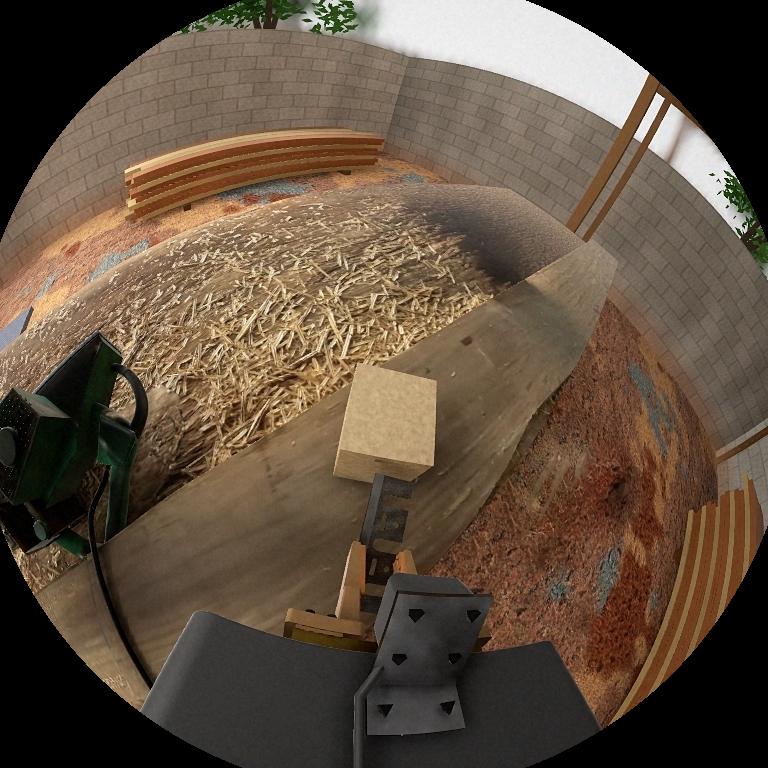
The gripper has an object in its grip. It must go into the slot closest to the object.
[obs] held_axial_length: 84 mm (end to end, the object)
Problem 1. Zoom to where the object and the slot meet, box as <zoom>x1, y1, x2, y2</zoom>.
<zoom>280, 400, 520, 640</zoom>
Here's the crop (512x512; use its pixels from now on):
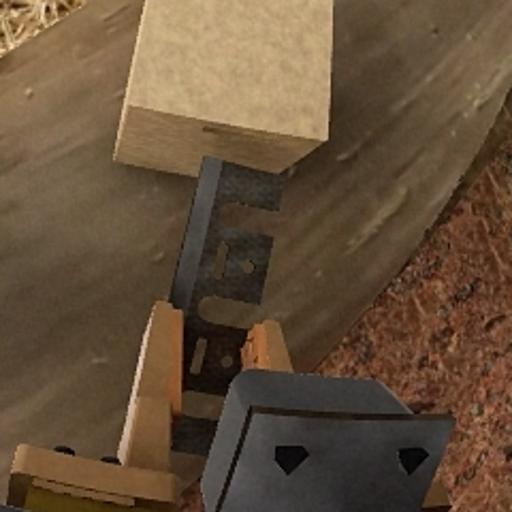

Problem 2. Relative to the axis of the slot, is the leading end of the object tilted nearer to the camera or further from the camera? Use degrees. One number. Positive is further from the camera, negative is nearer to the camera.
-1

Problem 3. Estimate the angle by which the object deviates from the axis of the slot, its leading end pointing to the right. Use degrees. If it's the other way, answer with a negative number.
5

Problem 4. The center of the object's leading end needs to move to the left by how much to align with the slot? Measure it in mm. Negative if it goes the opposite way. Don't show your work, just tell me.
0

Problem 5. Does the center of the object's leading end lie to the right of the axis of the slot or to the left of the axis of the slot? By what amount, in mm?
0 mm

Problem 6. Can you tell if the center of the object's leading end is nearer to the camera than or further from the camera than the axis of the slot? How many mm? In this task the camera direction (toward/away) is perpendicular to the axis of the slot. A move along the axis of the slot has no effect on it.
3 mm further

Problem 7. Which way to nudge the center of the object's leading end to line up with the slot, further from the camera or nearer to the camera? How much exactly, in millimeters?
3 mm nearer

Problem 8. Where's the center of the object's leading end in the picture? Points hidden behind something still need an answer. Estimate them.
(244, 166)

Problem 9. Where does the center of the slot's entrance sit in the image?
(248, 136)

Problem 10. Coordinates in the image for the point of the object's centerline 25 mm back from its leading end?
(226, 250)

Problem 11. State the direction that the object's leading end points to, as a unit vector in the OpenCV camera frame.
[0.21, -0.82, 0.53]

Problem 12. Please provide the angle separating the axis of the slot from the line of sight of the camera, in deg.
73

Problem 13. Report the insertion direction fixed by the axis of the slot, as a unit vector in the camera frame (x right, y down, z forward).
[0.12, -0.83, 0.55]

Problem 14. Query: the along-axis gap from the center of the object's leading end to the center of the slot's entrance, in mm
8

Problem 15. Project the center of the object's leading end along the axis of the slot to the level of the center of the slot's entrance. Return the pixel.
(247, 140)

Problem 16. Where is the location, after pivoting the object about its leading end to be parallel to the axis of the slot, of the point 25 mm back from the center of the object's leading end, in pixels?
(234, 251)
